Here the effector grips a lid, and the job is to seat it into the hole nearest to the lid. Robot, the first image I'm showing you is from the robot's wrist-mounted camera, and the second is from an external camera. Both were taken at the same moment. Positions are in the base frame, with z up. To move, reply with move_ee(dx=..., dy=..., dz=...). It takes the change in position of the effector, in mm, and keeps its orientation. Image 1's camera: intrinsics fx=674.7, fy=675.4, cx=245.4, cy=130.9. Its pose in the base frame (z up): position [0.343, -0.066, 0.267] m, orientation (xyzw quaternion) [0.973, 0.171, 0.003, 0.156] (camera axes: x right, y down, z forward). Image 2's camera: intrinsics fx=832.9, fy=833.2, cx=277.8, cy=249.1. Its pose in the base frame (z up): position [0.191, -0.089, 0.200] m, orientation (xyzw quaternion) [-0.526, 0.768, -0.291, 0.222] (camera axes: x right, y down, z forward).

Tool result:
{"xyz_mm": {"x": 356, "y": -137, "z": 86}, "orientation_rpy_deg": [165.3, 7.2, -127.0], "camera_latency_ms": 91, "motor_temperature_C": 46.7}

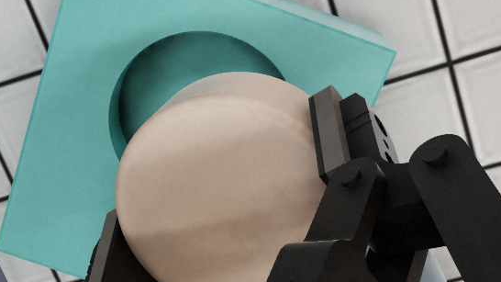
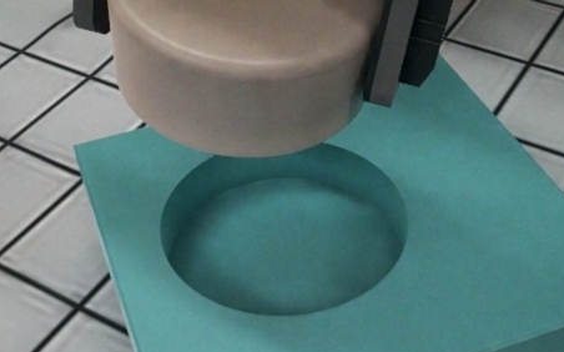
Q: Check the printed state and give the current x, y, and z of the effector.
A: {"x": 356, "y": -137, "z": 86}

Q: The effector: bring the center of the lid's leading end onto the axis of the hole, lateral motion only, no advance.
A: move_ee(dx=-17, dy=-3, dz=0)

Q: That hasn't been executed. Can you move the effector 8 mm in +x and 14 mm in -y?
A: move_ee(dx=8, dy=-14, dz=0)
